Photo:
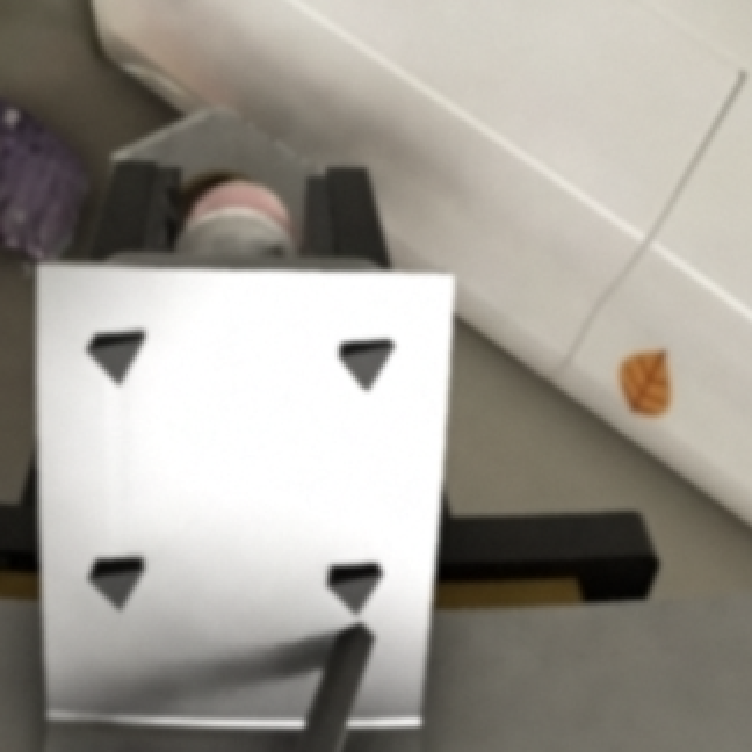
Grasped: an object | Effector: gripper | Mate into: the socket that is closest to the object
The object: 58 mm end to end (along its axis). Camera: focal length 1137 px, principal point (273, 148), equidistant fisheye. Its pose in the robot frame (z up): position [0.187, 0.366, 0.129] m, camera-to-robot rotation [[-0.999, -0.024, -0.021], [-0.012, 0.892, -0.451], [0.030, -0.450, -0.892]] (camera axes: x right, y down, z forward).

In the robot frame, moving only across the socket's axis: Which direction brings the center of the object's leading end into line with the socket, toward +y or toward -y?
+y

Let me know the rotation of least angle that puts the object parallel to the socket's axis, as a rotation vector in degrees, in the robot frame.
[1, -7, 4]

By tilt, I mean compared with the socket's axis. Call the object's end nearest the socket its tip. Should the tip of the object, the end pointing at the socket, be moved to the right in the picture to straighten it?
No

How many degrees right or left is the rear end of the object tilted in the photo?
8° left.

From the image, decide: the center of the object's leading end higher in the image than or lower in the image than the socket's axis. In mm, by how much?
1.5 mm higher

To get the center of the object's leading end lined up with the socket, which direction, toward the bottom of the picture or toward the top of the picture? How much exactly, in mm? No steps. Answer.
1.5 mm down

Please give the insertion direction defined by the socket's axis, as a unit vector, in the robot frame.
[0.16, -0.47, -0.87]

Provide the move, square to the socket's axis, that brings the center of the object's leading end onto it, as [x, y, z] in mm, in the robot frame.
[0.1, 1.4, -0.7]
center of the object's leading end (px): (237, 235)
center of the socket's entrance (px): (218, 228)
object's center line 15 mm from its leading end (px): (237, 244)
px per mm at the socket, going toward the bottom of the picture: 4.5
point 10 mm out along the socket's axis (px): (224, 233)

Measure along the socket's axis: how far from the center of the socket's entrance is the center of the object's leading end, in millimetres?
Can't tell exactly from nearly end-on: roughly 11 to 37 mm. A side view would settle it.
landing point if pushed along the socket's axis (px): (218, 221)
